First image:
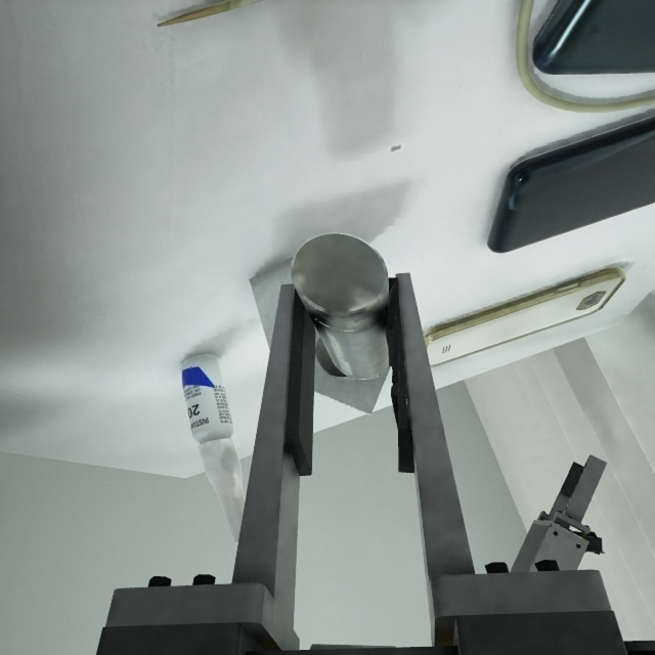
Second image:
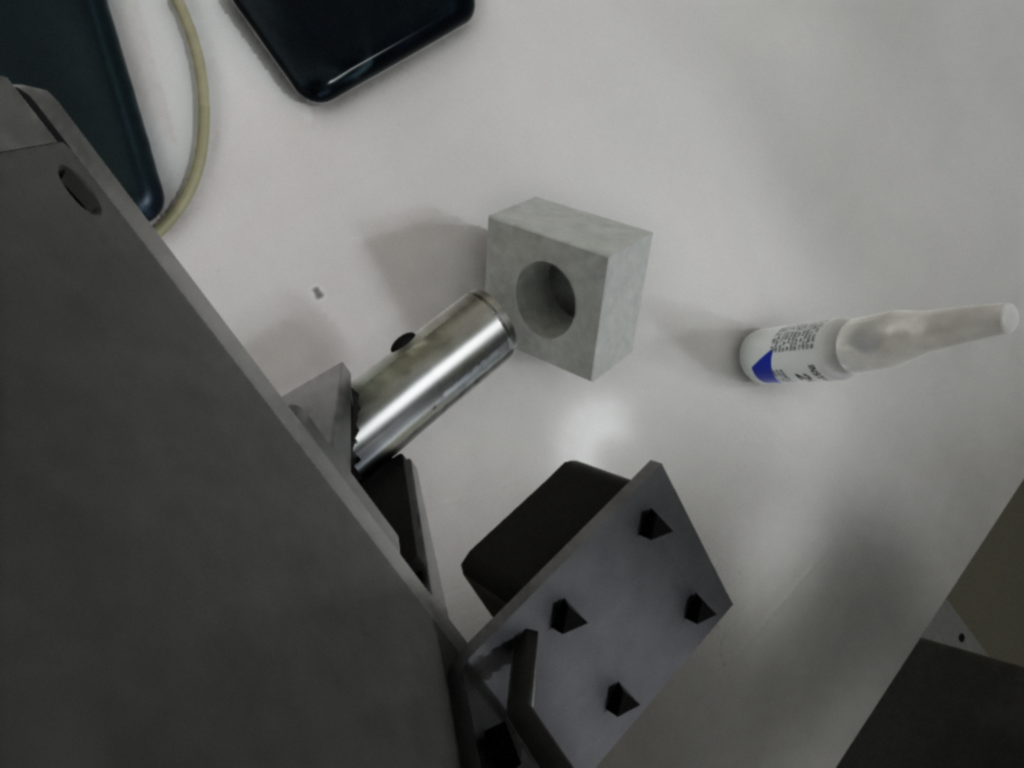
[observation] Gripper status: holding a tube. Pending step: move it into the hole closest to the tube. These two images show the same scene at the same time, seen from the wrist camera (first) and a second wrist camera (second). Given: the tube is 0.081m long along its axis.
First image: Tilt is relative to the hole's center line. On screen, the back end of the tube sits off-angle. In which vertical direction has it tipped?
Up
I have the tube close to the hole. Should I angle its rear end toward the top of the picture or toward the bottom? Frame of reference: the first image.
Bottom
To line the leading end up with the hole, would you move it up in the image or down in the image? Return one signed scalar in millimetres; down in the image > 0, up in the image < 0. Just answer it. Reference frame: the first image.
0.5
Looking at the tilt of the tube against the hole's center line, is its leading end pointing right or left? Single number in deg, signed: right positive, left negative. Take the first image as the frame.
13
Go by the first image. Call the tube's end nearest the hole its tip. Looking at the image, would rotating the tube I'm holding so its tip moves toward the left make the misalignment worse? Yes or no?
No
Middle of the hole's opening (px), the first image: [345, 353]
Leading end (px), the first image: [360, 353]
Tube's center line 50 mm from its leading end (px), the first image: [352, 308]
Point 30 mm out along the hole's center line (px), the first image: [359, 355]
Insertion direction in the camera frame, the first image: [-0.14, 0.01, 0.99]
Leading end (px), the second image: [493, 323]
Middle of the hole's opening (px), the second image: [544, 300]
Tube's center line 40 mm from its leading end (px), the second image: [380, 409]
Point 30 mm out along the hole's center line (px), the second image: [482, 336]
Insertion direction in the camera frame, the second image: [0.60, -0.41, 0.69]
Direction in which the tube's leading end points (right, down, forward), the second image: [0.72, -0.58, 0.38]
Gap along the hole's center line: 23.7 mm
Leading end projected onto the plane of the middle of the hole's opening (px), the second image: [542, 295]
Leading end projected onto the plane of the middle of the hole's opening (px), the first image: [348, 351]
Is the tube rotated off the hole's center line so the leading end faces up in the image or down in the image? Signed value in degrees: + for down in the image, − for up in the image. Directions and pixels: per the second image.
-7
